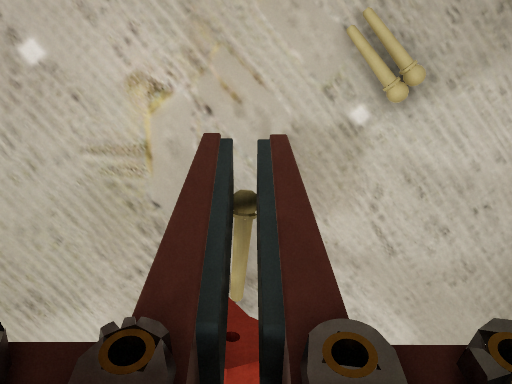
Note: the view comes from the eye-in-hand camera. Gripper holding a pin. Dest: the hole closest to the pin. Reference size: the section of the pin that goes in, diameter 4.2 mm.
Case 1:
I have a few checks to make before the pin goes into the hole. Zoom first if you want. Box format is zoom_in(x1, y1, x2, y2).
zoom_in(130, 144, 370, 384)
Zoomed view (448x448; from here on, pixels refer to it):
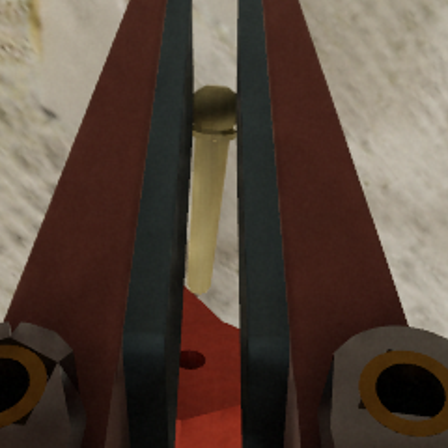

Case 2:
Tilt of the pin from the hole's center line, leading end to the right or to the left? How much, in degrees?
0 deg

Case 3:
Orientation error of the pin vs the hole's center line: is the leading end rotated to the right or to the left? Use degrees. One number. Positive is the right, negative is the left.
0

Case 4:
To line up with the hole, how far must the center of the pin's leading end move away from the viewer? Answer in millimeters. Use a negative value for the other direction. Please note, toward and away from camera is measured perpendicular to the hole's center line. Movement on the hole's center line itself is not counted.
6.0

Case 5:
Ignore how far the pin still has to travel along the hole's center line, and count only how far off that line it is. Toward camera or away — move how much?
6.0 mm away from the camera.

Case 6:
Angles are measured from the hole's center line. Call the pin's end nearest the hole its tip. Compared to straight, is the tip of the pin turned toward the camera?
Yes

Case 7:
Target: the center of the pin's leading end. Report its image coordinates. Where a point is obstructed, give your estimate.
(198, 290)

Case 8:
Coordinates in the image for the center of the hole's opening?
(189, 359)

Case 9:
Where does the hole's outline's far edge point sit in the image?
(190, 350)

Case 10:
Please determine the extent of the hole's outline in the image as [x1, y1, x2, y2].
[172, 350, 205, 369]

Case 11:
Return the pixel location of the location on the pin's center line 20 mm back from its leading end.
(210, 156)

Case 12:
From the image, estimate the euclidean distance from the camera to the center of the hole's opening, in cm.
13.8 cm

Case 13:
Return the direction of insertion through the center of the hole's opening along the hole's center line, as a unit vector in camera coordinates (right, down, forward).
[-0.09, 0.96, 0.27]

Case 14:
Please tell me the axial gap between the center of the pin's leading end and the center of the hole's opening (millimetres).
15.5

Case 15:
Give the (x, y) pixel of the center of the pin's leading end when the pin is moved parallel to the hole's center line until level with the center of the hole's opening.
(190, 383)

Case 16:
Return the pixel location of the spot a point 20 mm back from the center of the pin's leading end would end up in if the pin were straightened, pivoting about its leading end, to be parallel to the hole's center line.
(209, 161)

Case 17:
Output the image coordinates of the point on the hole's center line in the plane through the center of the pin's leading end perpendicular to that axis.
(197, 270)

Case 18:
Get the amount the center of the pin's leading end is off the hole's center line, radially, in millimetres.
6.0
